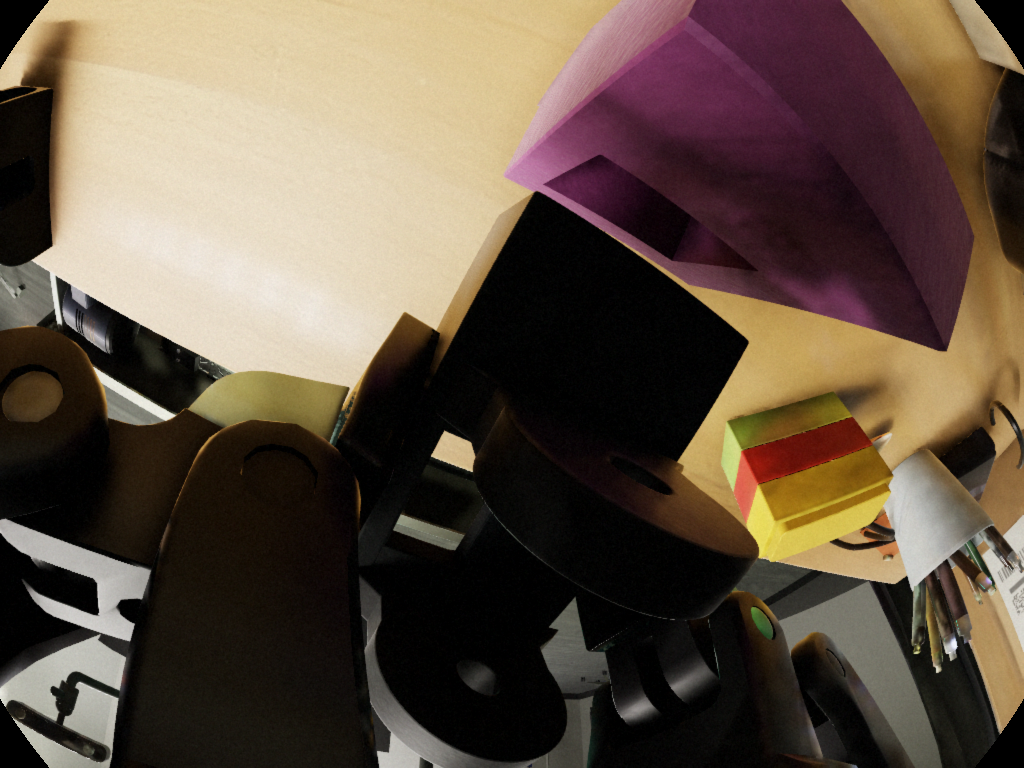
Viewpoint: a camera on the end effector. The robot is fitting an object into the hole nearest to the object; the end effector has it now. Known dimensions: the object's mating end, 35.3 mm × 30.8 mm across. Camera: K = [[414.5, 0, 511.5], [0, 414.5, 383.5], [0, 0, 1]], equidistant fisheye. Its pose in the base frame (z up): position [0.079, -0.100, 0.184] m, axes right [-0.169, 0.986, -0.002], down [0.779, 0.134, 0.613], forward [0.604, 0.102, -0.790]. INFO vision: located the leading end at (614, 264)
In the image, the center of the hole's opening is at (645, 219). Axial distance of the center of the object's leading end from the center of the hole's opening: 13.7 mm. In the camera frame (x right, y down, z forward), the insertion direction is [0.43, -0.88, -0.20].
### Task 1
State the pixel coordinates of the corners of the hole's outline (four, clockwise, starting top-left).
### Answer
(542, 184), (600, 154), (760, 271), (670, 260)

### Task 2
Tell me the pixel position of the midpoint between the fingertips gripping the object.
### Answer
(503, 423)

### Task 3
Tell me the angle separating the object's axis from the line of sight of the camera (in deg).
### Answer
80°

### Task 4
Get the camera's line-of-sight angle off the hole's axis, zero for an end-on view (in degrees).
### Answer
73°

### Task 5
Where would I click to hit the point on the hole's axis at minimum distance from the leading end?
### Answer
(616, 280)

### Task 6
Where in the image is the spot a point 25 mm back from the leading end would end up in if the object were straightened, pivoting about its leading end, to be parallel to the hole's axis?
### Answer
(542, 409)

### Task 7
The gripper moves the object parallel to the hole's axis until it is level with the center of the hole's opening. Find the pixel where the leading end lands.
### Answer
(650, 188)

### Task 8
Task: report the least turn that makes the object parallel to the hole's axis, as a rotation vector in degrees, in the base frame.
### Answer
[-1, 0, 3]

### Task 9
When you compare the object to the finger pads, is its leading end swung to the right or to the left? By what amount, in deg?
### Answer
left, 1°

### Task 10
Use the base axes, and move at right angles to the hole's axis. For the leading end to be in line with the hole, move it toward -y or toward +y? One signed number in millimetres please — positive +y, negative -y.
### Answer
+6

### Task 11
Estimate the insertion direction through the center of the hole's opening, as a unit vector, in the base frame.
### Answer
[-0.88, 0.28, -0.38]

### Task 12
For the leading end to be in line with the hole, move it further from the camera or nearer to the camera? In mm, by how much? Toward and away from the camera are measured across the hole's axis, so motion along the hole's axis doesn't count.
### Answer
further, 17 mm

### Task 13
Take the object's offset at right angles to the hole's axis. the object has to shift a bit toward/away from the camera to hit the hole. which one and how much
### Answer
away, 17 mm

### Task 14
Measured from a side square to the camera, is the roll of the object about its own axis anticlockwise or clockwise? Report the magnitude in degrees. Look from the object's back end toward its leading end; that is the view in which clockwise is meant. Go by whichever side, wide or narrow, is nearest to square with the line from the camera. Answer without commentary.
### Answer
clockwise, 21°

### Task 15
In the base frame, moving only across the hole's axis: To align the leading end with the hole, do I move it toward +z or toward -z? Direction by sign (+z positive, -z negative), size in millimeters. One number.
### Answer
-14

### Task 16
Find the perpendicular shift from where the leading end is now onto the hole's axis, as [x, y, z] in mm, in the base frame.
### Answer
[7.9, 5.9, -14.1]

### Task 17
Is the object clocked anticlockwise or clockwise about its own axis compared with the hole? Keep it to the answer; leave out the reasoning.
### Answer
anticlockwise

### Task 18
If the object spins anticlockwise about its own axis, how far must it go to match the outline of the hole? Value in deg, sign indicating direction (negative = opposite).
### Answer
-2

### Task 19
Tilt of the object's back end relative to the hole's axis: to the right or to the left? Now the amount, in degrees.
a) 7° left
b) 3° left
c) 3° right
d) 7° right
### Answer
b

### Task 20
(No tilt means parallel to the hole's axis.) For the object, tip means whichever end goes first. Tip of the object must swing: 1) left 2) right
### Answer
1

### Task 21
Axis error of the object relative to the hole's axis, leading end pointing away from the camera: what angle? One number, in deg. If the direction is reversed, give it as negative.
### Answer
+1

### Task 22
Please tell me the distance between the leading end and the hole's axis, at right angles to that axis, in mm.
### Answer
17 mm
